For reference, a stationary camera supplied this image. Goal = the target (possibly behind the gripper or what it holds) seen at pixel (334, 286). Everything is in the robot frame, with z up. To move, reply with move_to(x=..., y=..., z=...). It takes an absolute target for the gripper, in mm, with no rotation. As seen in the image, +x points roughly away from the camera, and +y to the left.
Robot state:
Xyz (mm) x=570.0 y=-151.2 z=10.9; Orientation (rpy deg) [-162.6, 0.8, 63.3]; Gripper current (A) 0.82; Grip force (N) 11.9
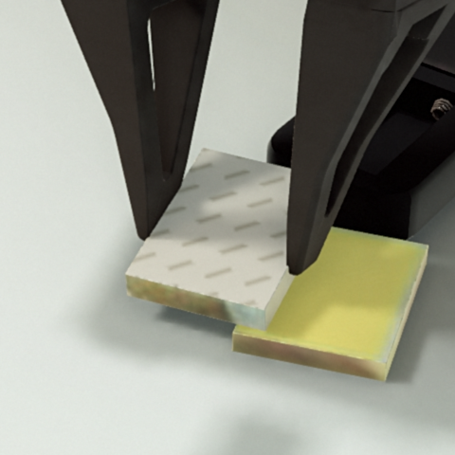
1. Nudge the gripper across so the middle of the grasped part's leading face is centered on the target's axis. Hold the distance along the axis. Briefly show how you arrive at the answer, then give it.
Now at x=570.0 y=-151.2 z=10.9
Move by x=-12.1 y=-24.0 z=0.0
x: 570.0 - 12.1 = 557.9
y: -151.2 - 24.0 = -175.2
z: 10.9 + 0.0 = 10.9
Answer: move_to(x=557.9, y=-175.2, z=10.9)

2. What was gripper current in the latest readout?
0.82 A

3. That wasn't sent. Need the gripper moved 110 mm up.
move_to(x=570.0, y=-151.2, z=120.9)
